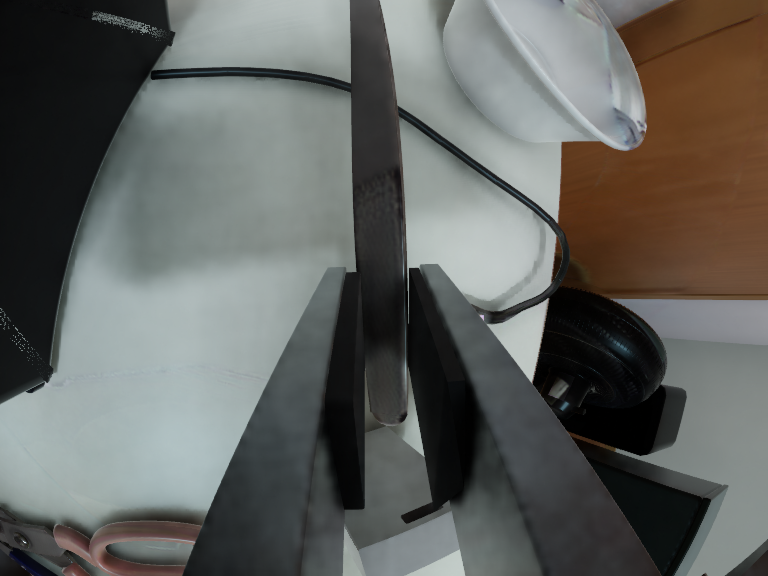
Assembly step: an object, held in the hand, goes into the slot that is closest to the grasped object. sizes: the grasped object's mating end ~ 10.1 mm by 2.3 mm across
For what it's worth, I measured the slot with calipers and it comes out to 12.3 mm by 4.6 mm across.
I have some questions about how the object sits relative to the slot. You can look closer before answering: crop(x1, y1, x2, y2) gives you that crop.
crop(240, 236, 580, 576)
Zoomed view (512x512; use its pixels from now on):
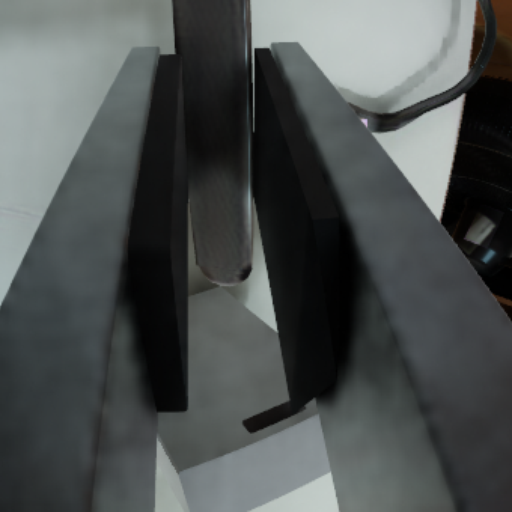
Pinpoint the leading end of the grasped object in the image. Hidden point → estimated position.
(226, 285)
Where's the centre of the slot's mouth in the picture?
(274, 415)
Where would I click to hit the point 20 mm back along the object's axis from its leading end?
(219, 181)
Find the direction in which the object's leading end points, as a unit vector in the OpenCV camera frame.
[0.06, 0.98, 0.20]
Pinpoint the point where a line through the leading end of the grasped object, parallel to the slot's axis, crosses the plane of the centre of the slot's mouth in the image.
(246, 409)
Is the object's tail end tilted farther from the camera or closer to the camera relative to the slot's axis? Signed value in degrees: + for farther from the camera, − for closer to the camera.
-9
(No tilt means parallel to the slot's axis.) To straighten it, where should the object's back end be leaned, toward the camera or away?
It should be leaned away from the camera.
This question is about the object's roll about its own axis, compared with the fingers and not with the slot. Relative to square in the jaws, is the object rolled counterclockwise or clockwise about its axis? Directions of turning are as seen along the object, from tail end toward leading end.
Clockwise
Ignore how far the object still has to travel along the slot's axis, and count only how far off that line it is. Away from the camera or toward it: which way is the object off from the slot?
away
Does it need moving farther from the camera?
No.
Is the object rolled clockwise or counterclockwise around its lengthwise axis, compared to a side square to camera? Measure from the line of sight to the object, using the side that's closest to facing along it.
Clockwise
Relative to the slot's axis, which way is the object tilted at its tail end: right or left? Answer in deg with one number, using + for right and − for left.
4
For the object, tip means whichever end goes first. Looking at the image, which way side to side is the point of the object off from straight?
Left
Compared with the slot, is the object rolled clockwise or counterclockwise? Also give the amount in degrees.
37° clockwise
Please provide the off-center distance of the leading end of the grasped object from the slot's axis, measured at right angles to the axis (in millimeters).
6
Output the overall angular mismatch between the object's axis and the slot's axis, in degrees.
10
